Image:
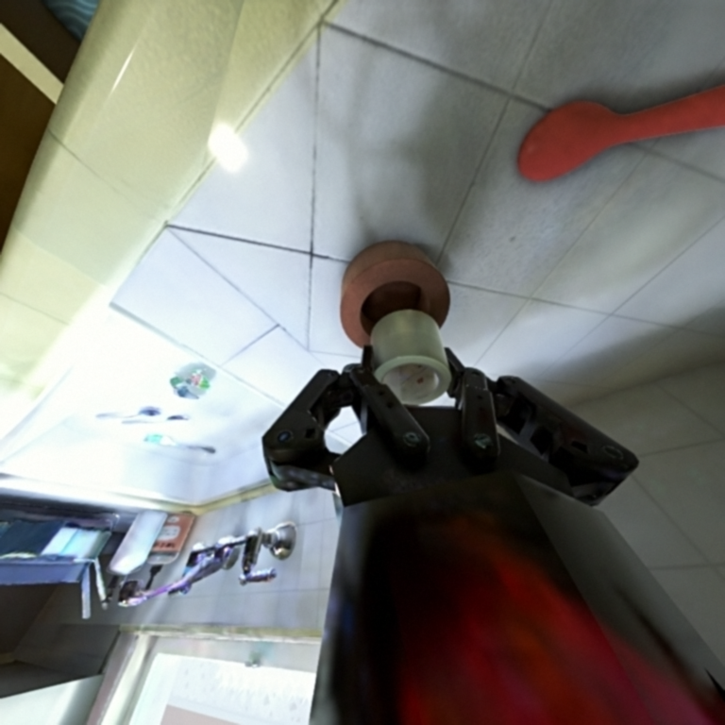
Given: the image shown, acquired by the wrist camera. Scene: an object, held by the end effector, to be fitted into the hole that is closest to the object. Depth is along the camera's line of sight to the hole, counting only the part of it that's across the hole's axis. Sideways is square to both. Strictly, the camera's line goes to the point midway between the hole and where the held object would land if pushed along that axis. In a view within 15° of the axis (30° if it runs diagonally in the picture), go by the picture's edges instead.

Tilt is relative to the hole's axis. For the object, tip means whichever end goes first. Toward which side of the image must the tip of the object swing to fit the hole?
Left

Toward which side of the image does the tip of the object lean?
Right

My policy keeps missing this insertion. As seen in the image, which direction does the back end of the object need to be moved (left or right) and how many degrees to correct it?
Right, 7 degrees

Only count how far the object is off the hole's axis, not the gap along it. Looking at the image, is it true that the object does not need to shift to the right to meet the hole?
Yes

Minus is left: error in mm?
1.8 mm

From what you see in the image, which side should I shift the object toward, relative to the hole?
The left

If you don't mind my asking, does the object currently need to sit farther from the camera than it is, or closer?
closer

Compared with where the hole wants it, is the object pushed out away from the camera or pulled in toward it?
Pushed out
